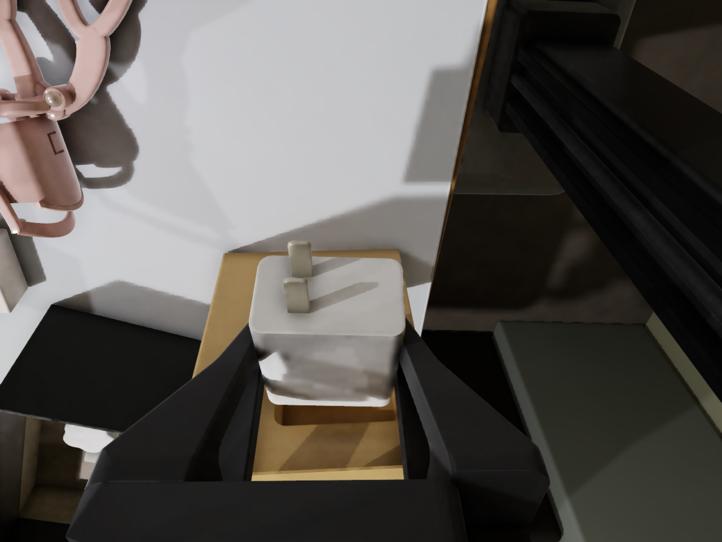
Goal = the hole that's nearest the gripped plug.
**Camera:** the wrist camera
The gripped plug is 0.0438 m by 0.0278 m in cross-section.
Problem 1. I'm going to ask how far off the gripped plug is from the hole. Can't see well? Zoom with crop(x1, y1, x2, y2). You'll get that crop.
crop(110, 100, 530, 520)
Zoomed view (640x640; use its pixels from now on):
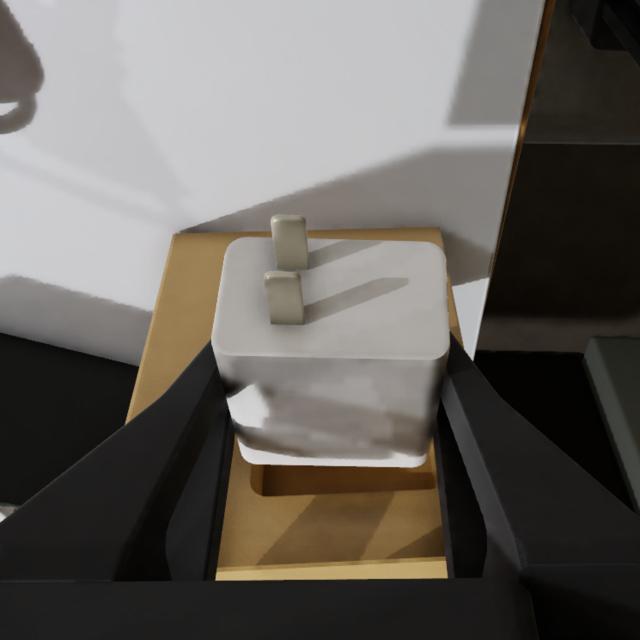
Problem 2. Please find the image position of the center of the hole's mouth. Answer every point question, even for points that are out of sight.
(347, 440)
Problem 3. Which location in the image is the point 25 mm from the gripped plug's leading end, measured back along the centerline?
(335, 359)
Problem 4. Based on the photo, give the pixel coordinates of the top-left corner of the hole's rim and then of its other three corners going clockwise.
(257, 397), (433, 390), (448, 488), (248, 497)
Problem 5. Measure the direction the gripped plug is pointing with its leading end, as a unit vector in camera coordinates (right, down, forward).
[-0.03, 0.61, 0.79]
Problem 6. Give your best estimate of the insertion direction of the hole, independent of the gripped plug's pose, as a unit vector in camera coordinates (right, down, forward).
[-0.01, 0.79, 0.62]
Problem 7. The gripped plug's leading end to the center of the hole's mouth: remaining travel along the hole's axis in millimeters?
13.1 mm
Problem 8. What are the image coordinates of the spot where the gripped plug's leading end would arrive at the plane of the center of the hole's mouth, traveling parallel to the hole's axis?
(338, 447)
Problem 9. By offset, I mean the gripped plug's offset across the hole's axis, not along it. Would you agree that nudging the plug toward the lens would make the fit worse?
Yes
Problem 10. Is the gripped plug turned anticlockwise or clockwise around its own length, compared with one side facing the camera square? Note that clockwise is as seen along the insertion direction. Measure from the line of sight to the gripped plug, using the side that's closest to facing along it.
clockwise
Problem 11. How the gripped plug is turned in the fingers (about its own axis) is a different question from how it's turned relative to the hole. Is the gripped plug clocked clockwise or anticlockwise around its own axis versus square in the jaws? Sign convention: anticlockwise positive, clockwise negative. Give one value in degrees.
-1.6
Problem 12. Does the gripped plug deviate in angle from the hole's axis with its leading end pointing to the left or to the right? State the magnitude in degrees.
0.3° left
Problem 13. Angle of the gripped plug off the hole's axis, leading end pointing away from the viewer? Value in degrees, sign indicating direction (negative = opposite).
14.6
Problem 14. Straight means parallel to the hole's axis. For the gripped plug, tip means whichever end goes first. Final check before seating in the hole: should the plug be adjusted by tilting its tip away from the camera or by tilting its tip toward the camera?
It should be adjusted by tilting its tip 14.6° toward the camera.
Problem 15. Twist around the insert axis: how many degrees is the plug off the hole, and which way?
3.6°, clockwise
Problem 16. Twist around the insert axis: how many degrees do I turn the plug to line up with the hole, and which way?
3.6°, counterclockwise
